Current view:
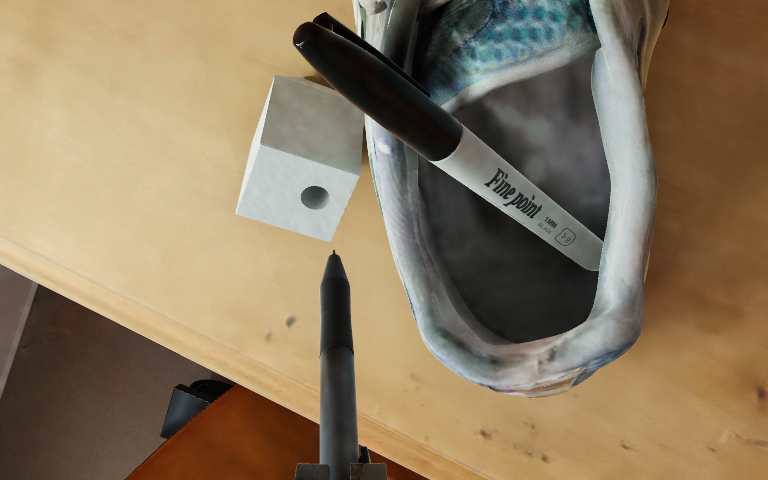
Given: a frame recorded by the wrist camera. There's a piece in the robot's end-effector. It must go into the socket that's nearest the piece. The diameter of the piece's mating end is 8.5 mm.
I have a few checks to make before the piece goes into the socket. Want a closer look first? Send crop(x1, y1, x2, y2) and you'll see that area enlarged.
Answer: crop(250, 170, 450, 370)
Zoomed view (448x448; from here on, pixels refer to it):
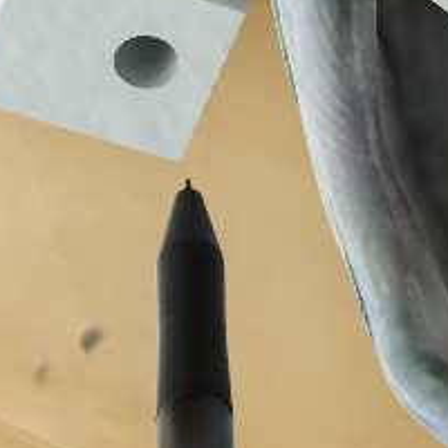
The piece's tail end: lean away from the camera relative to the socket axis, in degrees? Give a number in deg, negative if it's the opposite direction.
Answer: -6
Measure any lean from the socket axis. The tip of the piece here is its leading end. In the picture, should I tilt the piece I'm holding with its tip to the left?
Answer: No
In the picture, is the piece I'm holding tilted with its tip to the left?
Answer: Yes
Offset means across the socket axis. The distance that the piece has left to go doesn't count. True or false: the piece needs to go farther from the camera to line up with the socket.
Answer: False
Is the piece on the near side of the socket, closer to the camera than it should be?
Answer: No
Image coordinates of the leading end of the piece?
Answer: [187, 179]
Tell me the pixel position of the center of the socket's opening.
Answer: [146, 62]
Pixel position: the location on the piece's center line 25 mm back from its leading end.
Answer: [193, 288]
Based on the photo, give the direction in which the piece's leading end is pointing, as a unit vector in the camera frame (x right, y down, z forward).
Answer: [-0.08, -0.54, 0.84]
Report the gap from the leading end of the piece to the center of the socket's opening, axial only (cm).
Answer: 1.3
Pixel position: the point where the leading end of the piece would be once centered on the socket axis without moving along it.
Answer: [139, 117]
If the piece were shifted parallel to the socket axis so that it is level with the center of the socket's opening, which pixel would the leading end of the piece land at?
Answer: [192, 123]
